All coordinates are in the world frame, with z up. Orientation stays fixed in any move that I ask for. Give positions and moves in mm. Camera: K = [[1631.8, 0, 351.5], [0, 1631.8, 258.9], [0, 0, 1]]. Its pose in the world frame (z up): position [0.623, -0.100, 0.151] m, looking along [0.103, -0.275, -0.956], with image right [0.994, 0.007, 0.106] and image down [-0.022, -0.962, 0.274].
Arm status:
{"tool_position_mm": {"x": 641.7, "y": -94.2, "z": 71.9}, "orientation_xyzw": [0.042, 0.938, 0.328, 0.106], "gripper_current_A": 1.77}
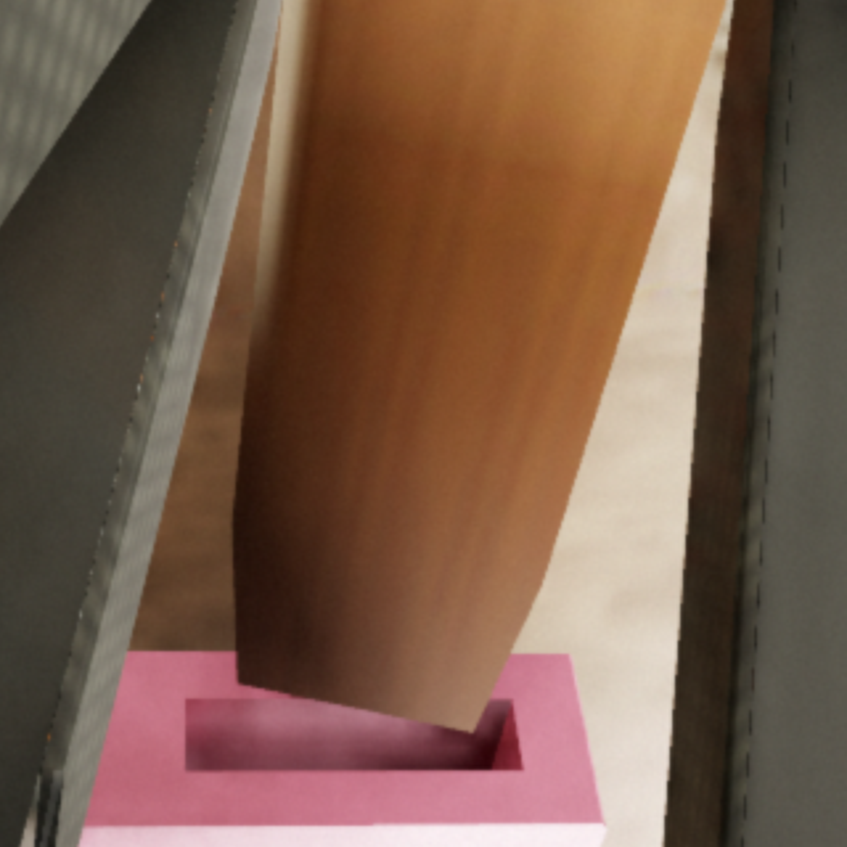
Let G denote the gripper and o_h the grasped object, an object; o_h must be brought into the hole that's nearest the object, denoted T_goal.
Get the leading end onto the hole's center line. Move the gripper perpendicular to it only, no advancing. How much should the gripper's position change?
{"x": 0.7, "y": 0.6, "z": -1.4}
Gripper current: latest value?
1.77 A
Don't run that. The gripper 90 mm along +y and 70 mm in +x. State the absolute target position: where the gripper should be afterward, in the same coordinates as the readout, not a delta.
{"x": 711.7, "y": -4.2, "z": 71.9}
